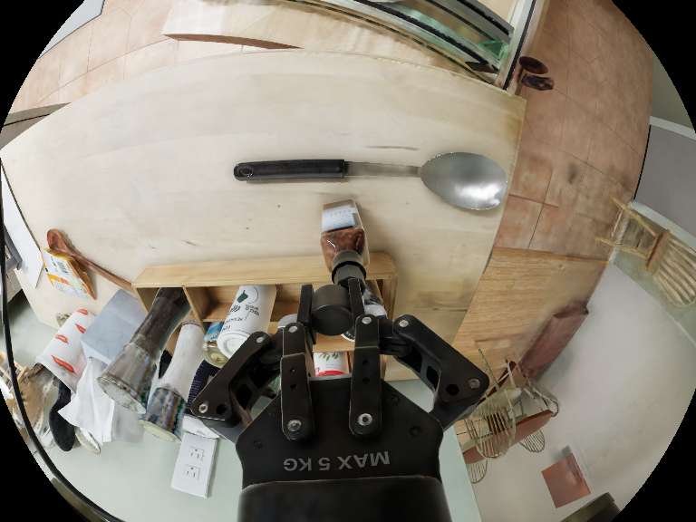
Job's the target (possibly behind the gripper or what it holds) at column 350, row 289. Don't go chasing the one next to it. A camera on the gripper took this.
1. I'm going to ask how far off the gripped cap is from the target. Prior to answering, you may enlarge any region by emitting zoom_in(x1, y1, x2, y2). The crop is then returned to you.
zoom_in(270, 250, 400, 380)
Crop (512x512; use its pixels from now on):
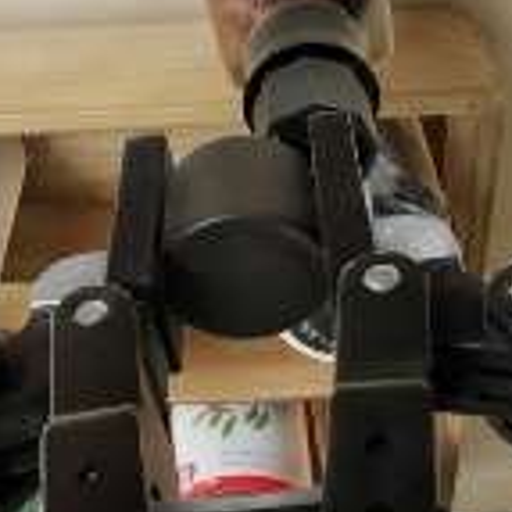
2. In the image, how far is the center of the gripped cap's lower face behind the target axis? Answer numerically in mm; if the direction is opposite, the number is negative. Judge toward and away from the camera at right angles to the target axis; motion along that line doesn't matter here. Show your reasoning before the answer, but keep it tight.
Leading end at (244, 198), target at (317, 155)
Gap along the axis ≈ 8.4 mm
Pushed straight on, it lands at (243, 168)
Its miss has a component of 6.7 px away from the viewer
Scale that way ≈ 4.61 px/mm
Offset = 6.7 / 4.61 = 1.5 mm
Answer: 1.5
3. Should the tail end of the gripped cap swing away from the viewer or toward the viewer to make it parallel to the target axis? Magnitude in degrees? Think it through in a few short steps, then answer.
If it were straight, the gripped cap would be seen about 39° from end-on
It's seen about 39° from end-on
Its tail end leans 39 - 39 = 0°
Answer: 0 deg
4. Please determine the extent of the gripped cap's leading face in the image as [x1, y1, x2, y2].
[166, 134, 321, 256]
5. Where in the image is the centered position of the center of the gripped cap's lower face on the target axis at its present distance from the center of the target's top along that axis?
(322, 185)
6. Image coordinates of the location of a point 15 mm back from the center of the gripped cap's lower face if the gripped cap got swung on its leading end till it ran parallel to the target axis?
(246, 258)
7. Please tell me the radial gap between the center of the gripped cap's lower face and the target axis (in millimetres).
13.2
